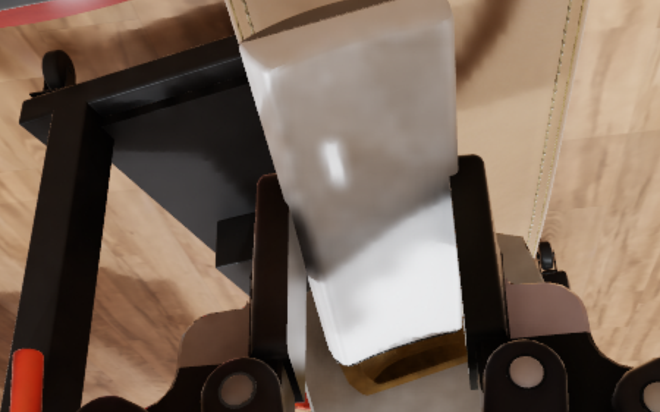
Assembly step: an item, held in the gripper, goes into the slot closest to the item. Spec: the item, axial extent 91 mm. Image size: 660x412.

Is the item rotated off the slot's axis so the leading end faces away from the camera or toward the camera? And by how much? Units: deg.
Toward, 7.9°
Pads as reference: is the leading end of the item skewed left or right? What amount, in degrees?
Right, 0.1°
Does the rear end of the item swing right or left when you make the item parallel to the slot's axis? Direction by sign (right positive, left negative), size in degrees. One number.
0.8
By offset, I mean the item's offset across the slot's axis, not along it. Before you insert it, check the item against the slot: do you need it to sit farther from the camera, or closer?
Farther
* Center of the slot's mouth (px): [429, 338]
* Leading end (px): [396, 336]
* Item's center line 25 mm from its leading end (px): [387, 275]
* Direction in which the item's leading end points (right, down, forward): [0.12, 0.61, 0.79]
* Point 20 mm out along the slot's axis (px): [427, 304]
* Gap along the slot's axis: 5.8 mm
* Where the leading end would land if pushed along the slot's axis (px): [398, 345]
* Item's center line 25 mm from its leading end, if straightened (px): [390, 290]
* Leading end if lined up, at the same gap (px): [428, 329]
